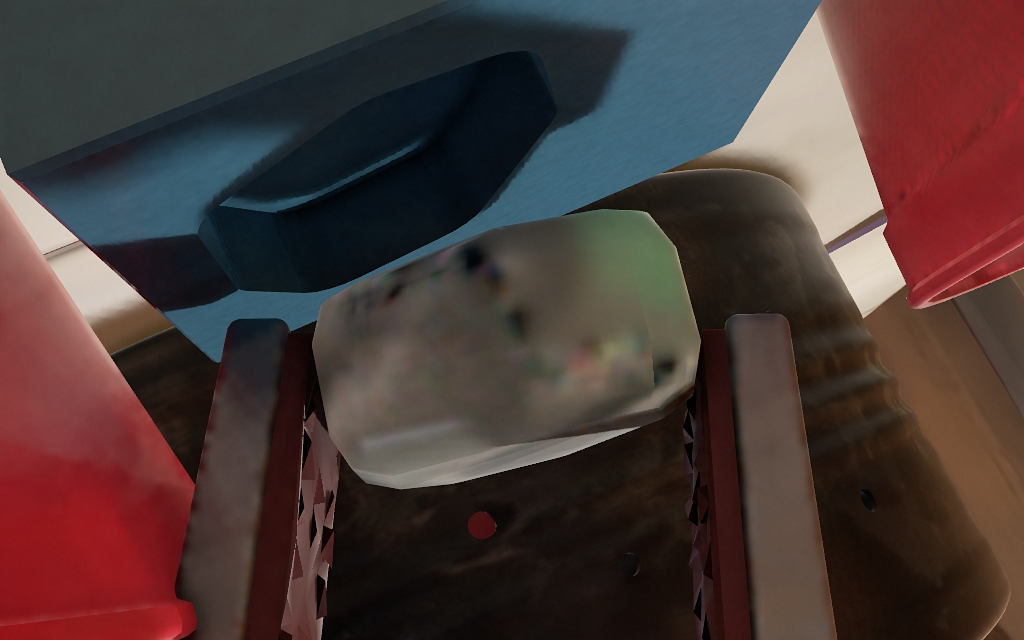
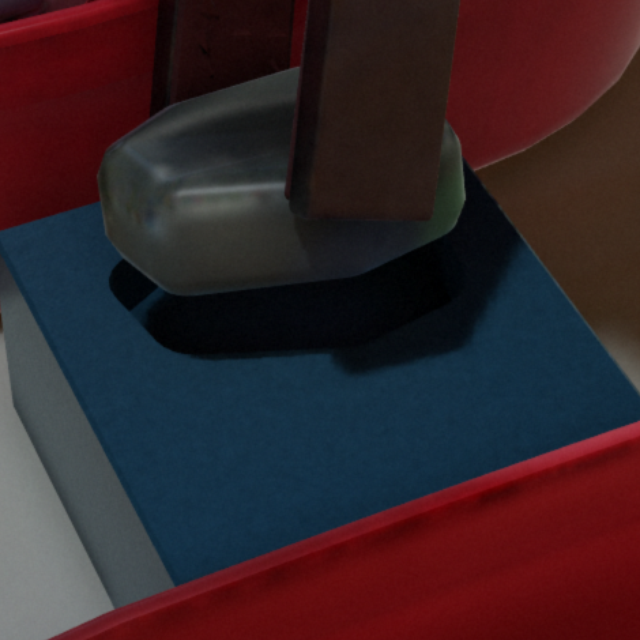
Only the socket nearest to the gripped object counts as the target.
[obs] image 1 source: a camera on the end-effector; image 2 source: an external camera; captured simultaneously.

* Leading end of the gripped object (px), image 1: (487, 280)
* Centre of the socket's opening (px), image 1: (390, 194)
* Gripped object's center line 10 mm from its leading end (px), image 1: (511, 380)
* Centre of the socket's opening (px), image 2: (286, 272)
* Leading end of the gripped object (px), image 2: (287, 238)
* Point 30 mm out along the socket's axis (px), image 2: (279, 100)
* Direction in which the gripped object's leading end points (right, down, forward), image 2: [0.14, 0.85, 0.51]
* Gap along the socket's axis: 11.1 mm
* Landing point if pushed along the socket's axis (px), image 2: (290, 299)
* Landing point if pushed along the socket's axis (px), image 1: (441, 179)
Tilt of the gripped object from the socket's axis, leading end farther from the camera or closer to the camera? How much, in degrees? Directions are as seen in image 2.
10° closer
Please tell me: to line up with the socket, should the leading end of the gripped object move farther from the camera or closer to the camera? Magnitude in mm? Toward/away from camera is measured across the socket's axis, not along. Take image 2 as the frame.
5.5 mm farther
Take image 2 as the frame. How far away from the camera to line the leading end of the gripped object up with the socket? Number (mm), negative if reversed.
5.5
